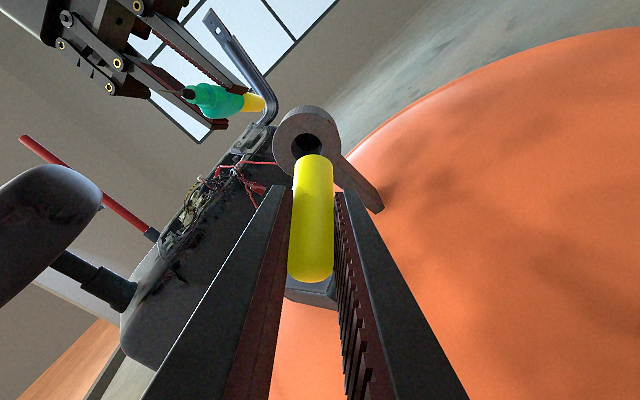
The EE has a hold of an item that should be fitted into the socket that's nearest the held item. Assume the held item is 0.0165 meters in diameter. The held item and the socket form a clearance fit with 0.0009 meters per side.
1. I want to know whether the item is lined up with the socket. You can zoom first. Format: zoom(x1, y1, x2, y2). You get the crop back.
zoom(220, 80, 490, 350)
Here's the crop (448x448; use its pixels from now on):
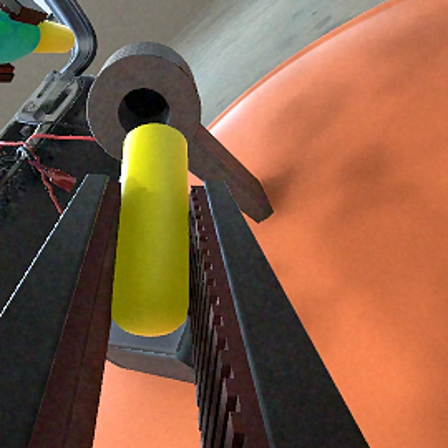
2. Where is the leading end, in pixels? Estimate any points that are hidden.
(155, 146)
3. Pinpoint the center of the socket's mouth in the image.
(144, 114)
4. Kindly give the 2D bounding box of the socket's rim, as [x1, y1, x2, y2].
[117, 87, 170, 138]
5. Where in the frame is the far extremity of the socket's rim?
(142, 138)
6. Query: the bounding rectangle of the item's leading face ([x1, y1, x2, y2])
[124, 122, 187, 167]
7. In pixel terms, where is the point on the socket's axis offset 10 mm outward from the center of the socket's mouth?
(142, 123)
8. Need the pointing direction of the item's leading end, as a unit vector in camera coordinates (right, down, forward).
[0.01, -0.78, 0.62]
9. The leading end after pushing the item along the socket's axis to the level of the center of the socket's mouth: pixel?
(157, 102)
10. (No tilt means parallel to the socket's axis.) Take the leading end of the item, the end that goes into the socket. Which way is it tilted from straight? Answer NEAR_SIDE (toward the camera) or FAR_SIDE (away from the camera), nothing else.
NEAR_SIDE
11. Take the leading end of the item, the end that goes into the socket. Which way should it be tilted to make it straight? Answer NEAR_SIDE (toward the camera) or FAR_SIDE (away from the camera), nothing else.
FAR_SIDE
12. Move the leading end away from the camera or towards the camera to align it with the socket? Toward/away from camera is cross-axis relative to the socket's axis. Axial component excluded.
away
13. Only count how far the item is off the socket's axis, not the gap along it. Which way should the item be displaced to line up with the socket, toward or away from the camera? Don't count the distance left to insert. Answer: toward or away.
away
